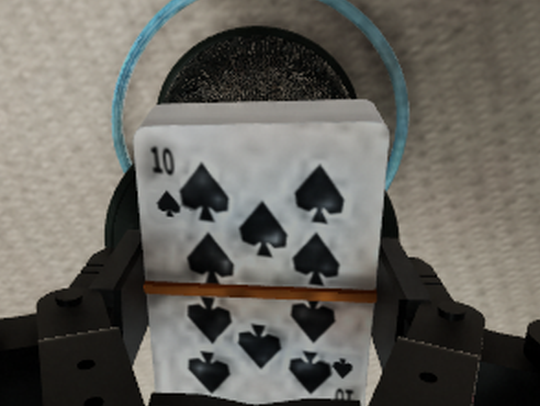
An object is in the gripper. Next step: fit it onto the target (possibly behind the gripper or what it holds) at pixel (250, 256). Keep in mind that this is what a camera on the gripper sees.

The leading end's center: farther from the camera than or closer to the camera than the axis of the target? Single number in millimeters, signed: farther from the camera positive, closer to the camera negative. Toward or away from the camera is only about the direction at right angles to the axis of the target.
-7.7

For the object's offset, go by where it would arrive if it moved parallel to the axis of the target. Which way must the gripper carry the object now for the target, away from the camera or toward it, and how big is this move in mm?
Away from the camera, 7.7 mm.

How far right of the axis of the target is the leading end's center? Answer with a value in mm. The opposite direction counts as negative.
3.2

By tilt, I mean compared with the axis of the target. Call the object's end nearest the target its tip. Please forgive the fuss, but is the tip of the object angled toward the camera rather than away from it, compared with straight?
No

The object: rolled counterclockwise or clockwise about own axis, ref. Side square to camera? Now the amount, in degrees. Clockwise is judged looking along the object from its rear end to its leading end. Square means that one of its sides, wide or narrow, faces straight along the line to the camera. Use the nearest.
counterclockwise, 3°

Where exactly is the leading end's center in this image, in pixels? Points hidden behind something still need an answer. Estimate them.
(262, 253)

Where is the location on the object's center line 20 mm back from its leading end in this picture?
(260, 296)

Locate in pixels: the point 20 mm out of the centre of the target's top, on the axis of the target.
(246, 301)

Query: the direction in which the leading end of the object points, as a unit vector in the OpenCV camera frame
[0.04, -0.40, 0.91]

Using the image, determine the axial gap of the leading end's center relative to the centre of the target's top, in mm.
9.0 mm

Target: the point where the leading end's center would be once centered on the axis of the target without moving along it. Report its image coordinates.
(248, 275)

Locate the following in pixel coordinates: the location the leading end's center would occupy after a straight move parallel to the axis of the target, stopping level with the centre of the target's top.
(263, 235)
